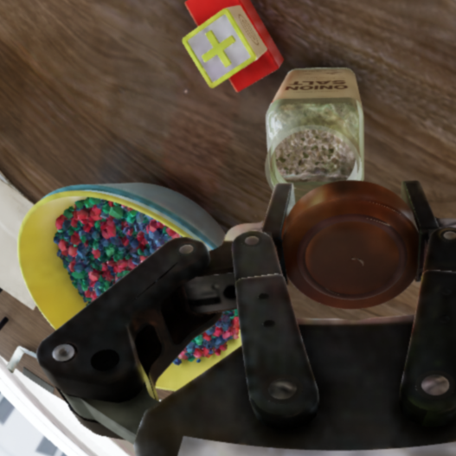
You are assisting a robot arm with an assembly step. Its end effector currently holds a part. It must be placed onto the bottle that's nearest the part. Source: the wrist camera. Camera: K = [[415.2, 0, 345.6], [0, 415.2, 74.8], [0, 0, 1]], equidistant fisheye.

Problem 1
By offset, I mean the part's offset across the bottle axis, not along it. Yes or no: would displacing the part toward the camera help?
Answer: Yes
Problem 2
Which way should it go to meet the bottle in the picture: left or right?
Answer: Left
